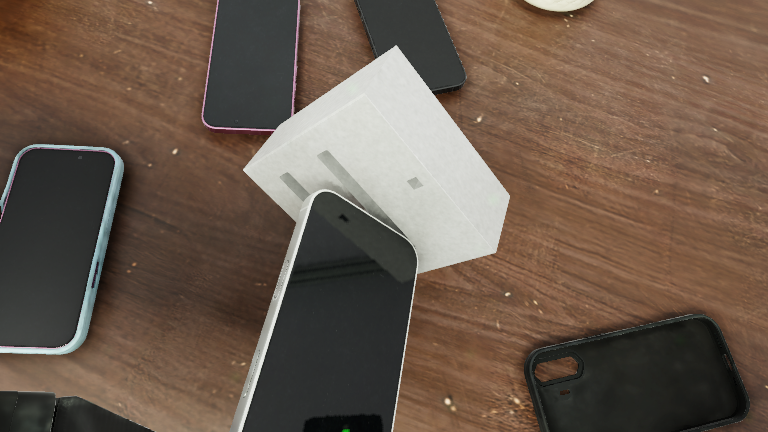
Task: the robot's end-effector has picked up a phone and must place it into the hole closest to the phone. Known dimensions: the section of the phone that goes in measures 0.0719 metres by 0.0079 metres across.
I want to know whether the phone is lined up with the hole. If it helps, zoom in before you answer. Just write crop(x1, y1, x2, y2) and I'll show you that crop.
crop(80, 12, 500, 432)
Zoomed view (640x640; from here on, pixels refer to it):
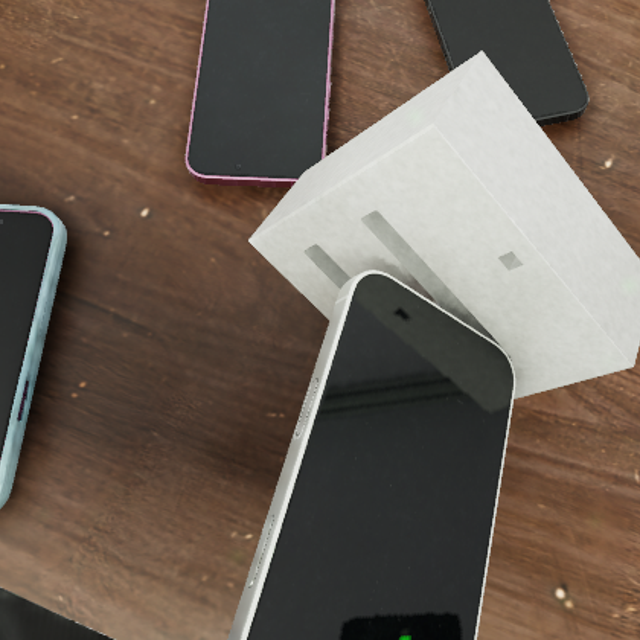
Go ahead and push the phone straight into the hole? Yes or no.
No. Swing the phone's tail end 12° to the left and 7° toward the viewer, pivoting on its leading end. Twist it 4° clockwise, as seen from its tail end. Move the phone 3.5 mm to the left and 1.8 mm toward the viewer. Then guide it straight in.
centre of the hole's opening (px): (439, 291)
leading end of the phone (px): (439, 313)
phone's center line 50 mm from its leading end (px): (407, 449)
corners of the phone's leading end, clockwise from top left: (365, 274), (379, 265), (507, 349), (492, 355)
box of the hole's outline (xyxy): [359, 209, 512, 363]
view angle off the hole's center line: 49°
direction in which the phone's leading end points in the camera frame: [0.17, -0.82, 0.55]
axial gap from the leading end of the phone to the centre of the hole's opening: 7.1 mm
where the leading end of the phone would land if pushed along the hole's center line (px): (446, 299)
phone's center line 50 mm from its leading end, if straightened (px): (380, 429)
